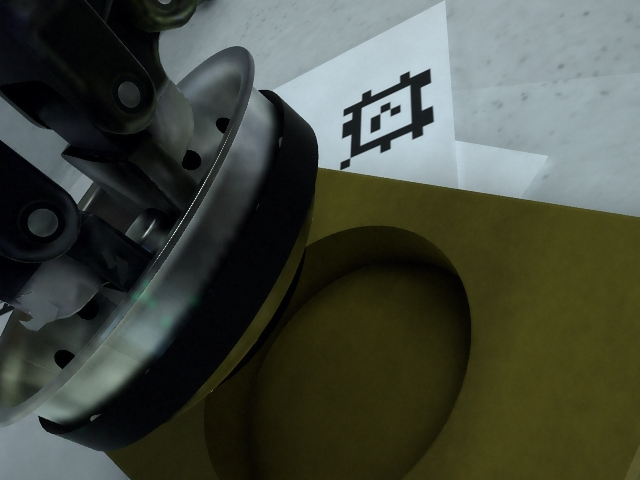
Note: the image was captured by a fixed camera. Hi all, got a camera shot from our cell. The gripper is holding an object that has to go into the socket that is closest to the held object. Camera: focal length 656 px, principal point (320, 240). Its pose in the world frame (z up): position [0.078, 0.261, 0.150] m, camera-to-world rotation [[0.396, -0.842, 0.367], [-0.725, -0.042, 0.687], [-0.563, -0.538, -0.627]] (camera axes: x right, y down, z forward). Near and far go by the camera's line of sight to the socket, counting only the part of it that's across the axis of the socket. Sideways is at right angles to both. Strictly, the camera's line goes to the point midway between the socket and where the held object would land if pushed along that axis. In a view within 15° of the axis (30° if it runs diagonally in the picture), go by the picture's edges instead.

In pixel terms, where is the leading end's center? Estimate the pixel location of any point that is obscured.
(237, 299)
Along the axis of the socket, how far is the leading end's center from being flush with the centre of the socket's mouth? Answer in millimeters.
39 mm
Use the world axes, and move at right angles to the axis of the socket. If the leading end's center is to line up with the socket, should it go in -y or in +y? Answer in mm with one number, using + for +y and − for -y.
7
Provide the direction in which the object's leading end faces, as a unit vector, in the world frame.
[0.00, -0.23, -0.97]
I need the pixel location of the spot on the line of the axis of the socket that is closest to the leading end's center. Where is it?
(224, 281)
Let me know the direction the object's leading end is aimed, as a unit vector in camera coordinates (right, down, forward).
[0.72, 0.53, 0.45]
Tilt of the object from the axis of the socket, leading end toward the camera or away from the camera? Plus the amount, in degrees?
Toward, 12.7°
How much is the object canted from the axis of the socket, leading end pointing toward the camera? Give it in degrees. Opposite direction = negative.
12.7
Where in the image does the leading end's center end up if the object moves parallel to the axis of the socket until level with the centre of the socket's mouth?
(338, 375)
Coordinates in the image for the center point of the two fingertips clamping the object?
(200, 282)
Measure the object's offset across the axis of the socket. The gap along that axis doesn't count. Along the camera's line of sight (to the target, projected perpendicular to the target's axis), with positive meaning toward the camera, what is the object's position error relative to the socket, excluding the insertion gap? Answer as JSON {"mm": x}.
{"mm": 8}
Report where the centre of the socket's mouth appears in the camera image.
(323, 357)
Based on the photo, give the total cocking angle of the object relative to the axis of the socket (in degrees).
13.3°
